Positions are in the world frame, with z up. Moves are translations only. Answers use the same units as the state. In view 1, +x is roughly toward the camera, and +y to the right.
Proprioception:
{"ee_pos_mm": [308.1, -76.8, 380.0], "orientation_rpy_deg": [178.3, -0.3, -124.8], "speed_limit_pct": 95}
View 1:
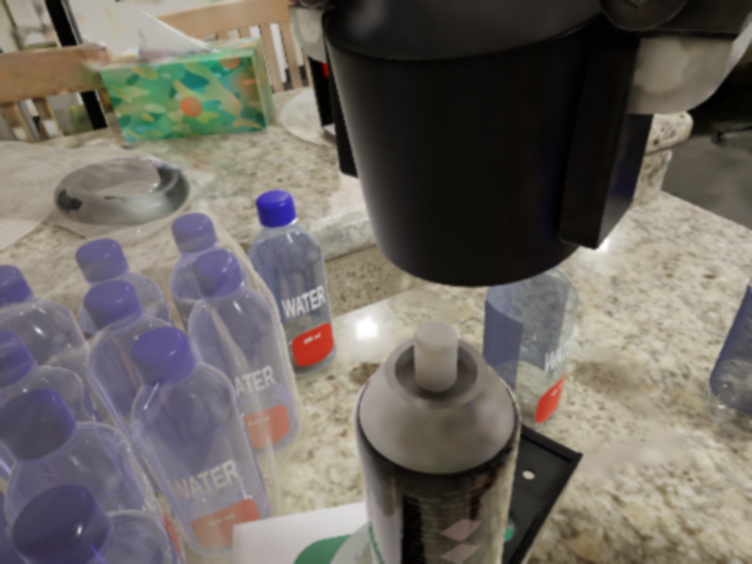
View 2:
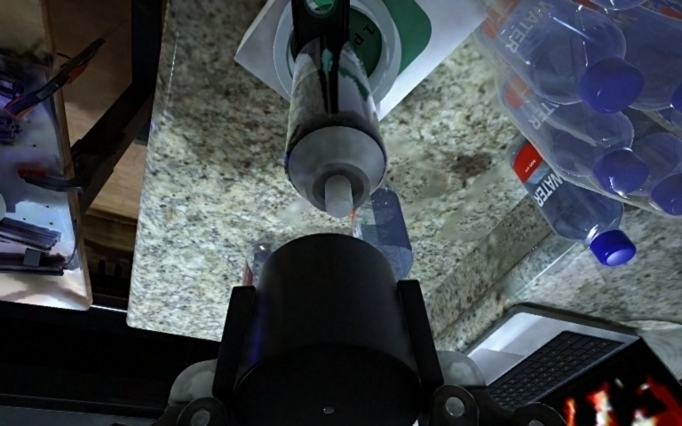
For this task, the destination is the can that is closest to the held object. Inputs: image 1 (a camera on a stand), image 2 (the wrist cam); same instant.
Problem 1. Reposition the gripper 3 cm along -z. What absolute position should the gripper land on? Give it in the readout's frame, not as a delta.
[308.1, -76.8, 350.0]
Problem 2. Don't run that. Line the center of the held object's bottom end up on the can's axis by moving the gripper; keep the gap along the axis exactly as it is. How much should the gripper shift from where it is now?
[2.9, -10.0, 0.0]
